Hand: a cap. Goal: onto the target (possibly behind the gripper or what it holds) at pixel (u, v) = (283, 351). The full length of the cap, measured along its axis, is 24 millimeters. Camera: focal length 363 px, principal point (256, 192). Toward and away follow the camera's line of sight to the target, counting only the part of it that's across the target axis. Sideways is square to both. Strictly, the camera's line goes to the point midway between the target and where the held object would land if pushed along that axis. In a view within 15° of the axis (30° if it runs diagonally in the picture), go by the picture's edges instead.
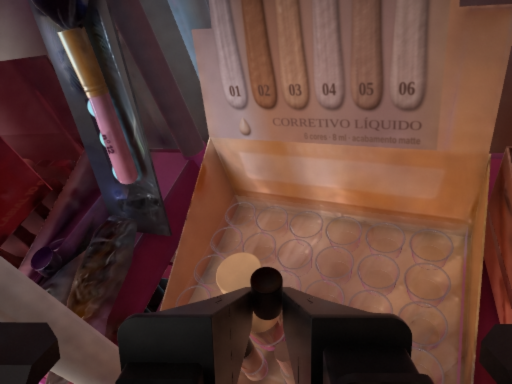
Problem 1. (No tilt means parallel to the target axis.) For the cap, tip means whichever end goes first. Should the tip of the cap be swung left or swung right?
It should be swung right.
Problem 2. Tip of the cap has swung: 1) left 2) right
1
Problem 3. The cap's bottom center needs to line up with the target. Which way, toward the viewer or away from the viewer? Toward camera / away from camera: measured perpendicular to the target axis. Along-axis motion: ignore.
Toward
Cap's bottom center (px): (267, 307)
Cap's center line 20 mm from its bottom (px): (266, 283)
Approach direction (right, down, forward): [0.25, 0.69, 0.68]
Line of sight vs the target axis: 24°
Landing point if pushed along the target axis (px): (281, 336)
